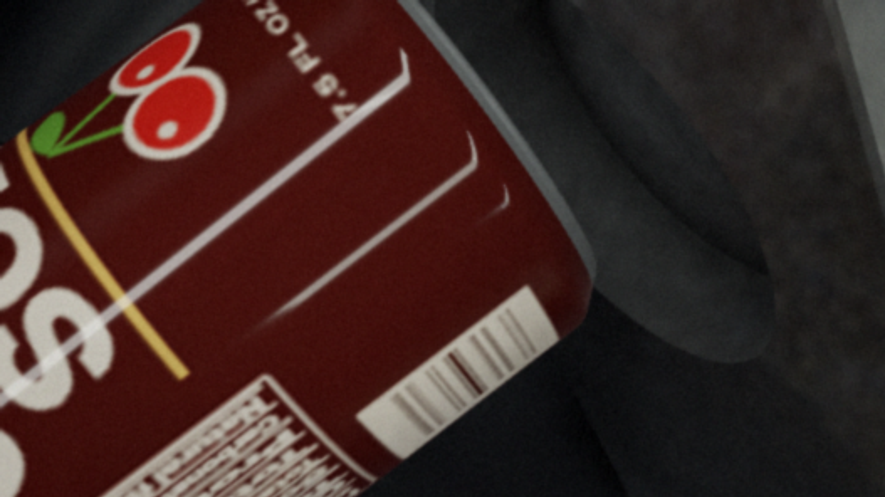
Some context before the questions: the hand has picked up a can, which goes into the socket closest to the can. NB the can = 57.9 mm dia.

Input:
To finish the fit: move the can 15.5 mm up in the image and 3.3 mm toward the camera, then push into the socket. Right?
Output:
No. That move goes the wrong way. Tilt the can's tail end 13° toward the camera, pivoting on its leading end. Shift the can 15.5 mm down in the image and 3.3 mm toward the camera. Then guide it straight in.
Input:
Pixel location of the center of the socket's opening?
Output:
[596, 176]
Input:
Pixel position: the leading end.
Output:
[475, 112]
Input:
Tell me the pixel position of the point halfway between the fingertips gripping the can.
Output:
[161, 396]
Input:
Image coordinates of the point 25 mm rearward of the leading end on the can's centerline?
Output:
[313, 232]
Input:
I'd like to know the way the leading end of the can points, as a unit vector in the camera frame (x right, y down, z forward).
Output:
[0.79, -0.61, 0.10]
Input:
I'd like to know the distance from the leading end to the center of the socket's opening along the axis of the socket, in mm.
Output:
6.2
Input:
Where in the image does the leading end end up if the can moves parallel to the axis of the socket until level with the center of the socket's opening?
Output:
[512, 84]
